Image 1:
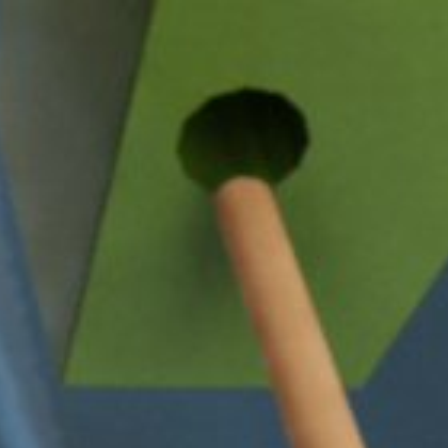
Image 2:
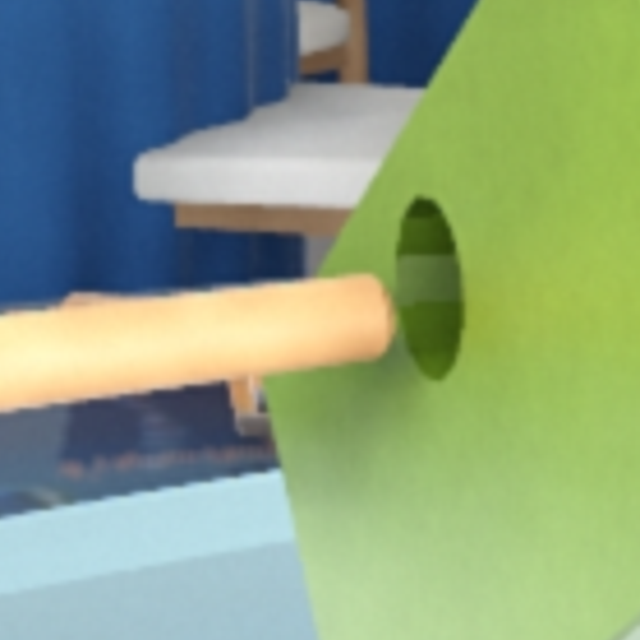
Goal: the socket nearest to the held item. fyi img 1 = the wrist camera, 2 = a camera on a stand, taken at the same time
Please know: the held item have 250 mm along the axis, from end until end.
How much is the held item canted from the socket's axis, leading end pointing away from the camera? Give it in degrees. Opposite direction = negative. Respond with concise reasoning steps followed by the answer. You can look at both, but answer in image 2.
If it were straight, the held item would be seen about 70° from end-on
It's seen about 70° from end-on
Its back end leans 70 - 70 = 0°
So: 0

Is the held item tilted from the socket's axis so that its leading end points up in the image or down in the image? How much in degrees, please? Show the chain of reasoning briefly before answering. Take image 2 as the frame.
Leading end at x=384, y=314
20 mm back along its center line: x=69, y=354
If it were straight, that would be at x=68, y=343
The difference has a component of 10.7 px down in the image
At about 16.98 px/mm, that's 10.7 / 16.98 = 0.6 mm
Its back end leans asin(0.6 / 20) = 2° that way, so its leading end points up in the image
So: up, 2°

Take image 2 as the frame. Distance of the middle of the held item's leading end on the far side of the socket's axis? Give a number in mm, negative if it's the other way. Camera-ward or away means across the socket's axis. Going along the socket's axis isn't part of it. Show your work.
Image 2: leading end at x=384, y=314, socket at x=428, y=288
Image 1: leading end at x=239, y=192, socket at x=244, y=145
Let g be the gap along the axis, d the offset away from image 2's camera, and s the offset downward in image 2
s ≈ 1.3 mm
In image 2 it looks 2.8 mm out along the axis: 0.93 g + 0.36 d = 2.8
In image 1 it looks -1.7 mm across the axis (right is positive): -0.82 d + 0.57 s = -1.7
Solving: g = 1.9 mm, d = 3.0 mm
So: 3.0

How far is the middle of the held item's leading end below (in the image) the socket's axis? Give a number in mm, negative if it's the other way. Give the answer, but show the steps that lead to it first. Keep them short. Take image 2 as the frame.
Leading end at x=384, y=314, socket at x=428, y=288
Gap along the axis ≈ 1.9 mm
Pushed straight in, it lands at x=413, y=312
Its miss has a component of 21.9 px down in the image
Scale that way ≈ 16.5 px/mm
Offset = 21.9 / 16.5 = 1.3 mm
So: 1.3
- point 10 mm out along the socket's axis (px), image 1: x=276, y=242
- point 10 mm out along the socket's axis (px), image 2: x=272, y=302
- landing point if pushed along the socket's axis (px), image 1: x=233, y=175
